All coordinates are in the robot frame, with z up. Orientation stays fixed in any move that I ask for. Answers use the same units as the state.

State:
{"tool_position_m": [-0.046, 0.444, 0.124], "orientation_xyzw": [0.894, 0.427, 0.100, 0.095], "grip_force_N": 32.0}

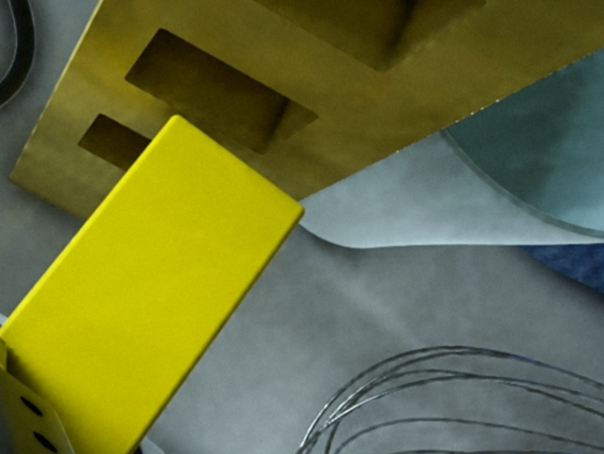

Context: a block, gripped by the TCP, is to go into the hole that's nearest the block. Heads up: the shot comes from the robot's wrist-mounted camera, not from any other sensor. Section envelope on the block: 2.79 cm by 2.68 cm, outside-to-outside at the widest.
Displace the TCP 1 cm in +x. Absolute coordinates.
[-0.036, 0.444, 0.124]
